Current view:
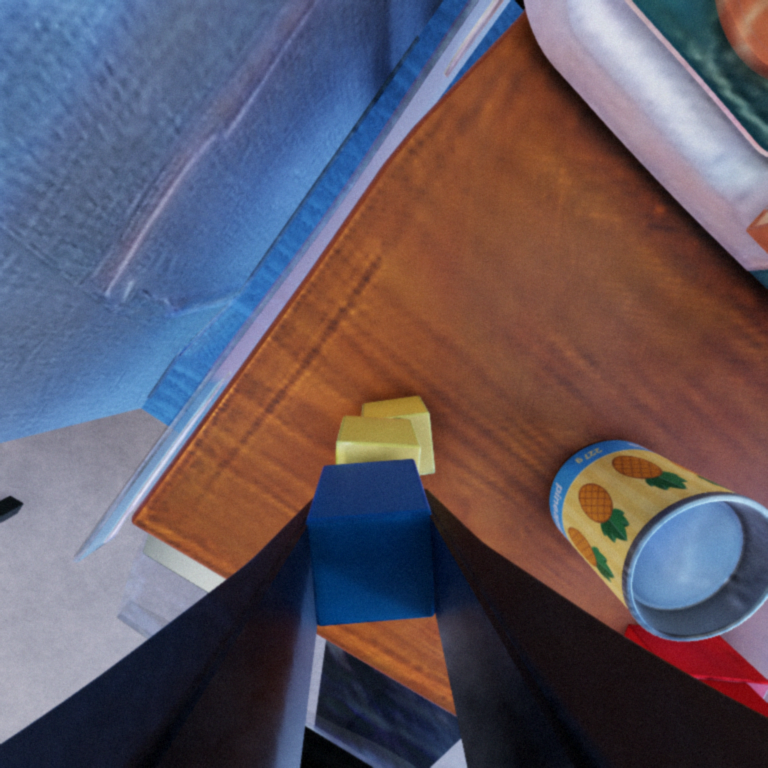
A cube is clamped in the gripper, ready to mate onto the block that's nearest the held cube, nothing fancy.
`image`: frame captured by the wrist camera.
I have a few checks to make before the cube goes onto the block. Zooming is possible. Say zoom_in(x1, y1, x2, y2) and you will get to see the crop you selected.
zoom_in(230, 380, 450, 600)
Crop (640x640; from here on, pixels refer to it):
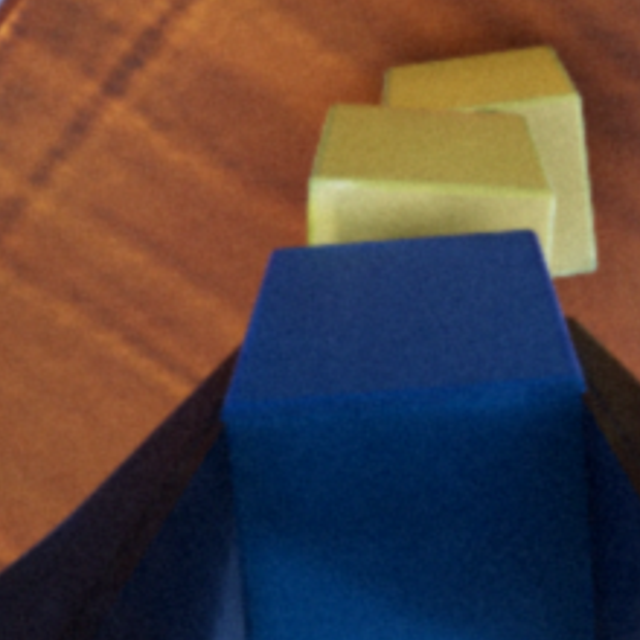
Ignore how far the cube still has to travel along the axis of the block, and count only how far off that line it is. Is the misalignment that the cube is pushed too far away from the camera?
Yes
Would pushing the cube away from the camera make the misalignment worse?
Yes
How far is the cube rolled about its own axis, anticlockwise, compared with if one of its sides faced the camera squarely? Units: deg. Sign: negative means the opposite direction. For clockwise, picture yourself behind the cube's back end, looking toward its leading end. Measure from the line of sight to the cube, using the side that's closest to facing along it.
3
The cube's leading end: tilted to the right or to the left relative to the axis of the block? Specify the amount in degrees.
0°
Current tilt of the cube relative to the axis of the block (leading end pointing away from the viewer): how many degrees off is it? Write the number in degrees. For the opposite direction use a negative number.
1
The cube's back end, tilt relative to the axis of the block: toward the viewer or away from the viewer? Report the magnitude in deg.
1° toward
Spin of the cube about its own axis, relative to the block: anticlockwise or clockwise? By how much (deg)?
6° anticlockwise
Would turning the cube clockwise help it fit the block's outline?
Yes.
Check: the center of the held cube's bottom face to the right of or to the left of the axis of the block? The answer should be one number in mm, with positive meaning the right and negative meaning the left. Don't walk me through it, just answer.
-2
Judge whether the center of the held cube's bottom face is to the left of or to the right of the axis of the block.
left
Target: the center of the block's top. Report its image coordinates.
(427, 305)
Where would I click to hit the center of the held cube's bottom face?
(413, 360)
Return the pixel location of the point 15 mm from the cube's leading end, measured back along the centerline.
(414, 447)
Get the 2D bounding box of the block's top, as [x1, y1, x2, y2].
[302, 179, 558, 423]
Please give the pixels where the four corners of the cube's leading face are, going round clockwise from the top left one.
(269, 245), (537, 225), (548, 468), (295, 489)
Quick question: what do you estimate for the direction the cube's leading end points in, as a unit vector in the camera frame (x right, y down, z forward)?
[-0.04, -0.20, 0.98]
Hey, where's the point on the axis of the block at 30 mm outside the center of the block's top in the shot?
(434, 477)
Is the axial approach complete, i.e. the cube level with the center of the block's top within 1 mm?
no
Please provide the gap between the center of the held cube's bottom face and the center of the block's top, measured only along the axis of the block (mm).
9
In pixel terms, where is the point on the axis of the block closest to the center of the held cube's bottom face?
(429, 345)
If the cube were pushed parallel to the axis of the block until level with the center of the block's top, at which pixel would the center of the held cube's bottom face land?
(412, 319)
